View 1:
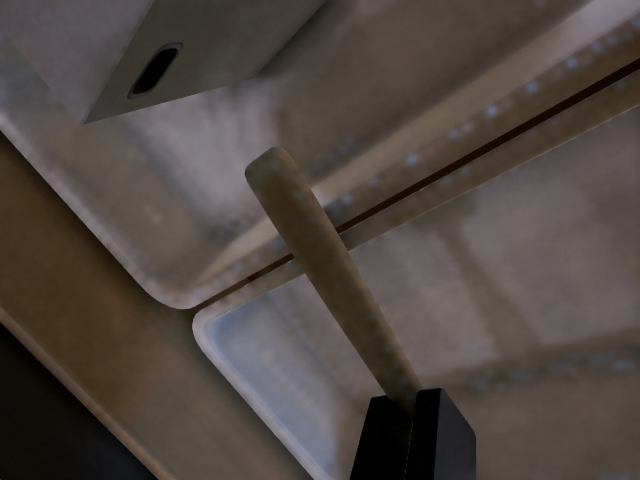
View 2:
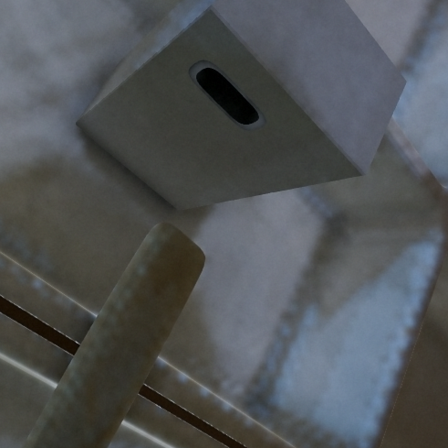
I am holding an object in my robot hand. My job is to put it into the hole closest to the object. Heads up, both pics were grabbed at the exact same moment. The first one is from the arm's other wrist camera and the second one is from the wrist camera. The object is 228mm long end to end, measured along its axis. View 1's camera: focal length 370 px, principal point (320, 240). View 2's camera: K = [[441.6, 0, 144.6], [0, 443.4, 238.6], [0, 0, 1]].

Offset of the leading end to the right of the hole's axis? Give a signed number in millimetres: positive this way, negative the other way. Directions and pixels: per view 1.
8
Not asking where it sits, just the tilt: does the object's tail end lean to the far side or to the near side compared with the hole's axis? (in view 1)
Near side
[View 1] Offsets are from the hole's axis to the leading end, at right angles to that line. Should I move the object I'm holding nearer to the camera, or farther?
I should move it farther.
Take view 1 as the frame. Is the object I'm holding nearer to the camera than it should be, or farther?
It's nearer than it should be.
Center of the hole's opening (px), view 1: (154, 72)
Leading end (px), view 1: (260, 156)
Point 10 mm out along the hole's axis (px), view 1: (181, 107)
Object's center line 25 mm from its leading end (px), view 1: (310, 238)
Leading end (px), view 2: (184, 236)
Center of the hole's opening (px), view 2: (227, 97)
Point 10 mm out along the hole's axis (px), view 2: (207, 131)
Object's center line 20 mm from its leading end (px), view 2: (139, 316)
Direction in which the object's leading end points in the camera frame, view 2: [0.48, -0.79, 0.38]
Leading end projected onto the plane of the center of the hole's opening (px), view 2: (246, 126)
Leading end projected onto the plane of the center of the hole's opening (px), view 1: (179, 46)
